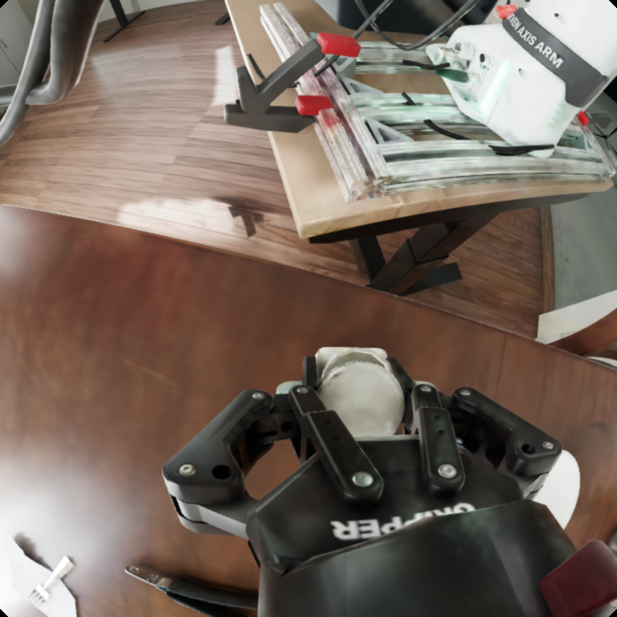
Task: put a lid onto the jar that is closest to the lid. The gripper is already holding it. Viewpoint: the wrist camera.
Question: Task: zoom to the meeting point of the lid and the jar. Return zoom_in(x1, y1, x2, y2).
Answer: zoom_in(260, 330, 430, 500)
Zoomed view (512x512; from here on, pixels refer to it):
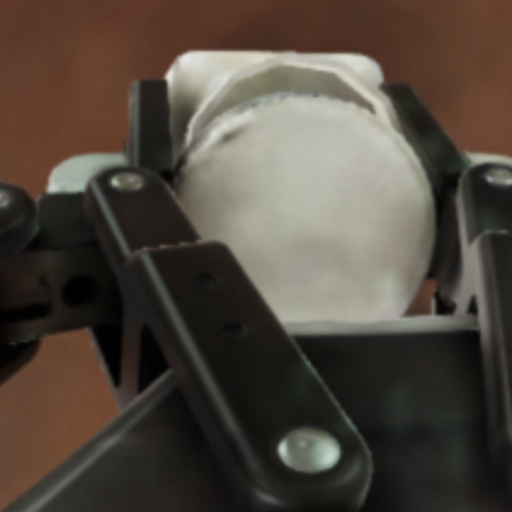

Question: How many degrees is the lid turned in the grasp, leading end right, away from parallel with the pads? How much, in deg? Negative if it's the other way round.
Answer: 1.4

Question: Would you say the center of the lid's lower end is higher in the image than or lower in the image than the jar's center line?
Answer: Lower

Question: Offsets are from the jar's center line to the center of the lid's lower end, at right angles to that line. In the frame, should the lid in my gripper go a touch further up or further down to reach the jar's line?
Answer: up
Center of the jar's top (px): [299, 167]
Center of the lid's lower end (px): [295, 226]
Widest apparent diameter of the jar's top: 228 px
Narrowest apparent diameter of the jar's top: 221 px
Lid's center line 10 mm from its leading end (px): [306, 234]
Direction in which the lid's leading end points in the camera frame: [-0.01, 0.20, 0.98]
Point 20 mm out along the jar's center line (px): [325, 174]

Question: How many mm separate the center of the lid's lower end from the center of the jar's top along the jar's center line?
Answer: Unclear from nearly end-on: about 0 to 6 mm. A look from the side would help.
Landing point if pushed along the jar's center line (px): [293, 225]
